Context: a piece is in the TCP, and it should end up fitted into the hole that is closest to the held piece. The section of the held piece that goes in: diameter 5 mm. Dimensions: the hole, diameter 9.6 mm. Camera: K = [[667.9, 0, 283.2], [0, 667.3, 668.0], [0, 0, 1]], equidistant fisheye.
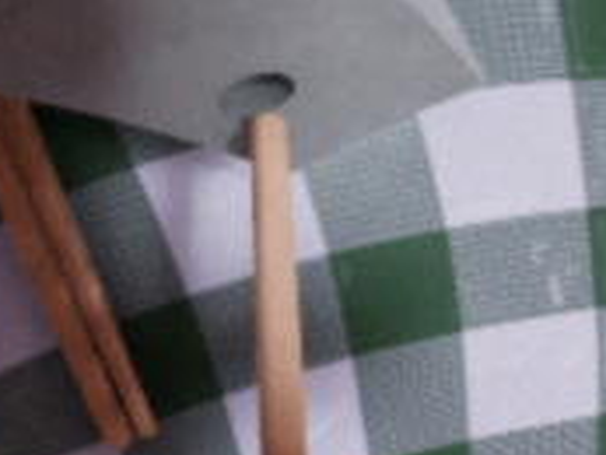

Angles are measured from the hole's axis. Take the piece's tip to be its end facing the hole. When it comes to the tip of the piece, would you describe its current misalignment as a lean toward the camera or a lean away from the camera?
Toward

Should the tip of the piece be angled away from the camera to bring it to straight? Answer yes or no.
yes

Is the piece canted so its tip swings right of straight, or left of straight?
Right

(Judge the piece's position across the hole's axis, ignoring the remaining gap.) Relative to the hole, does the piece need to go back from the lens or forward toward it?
Forward toward the lens, 2.0 mm.
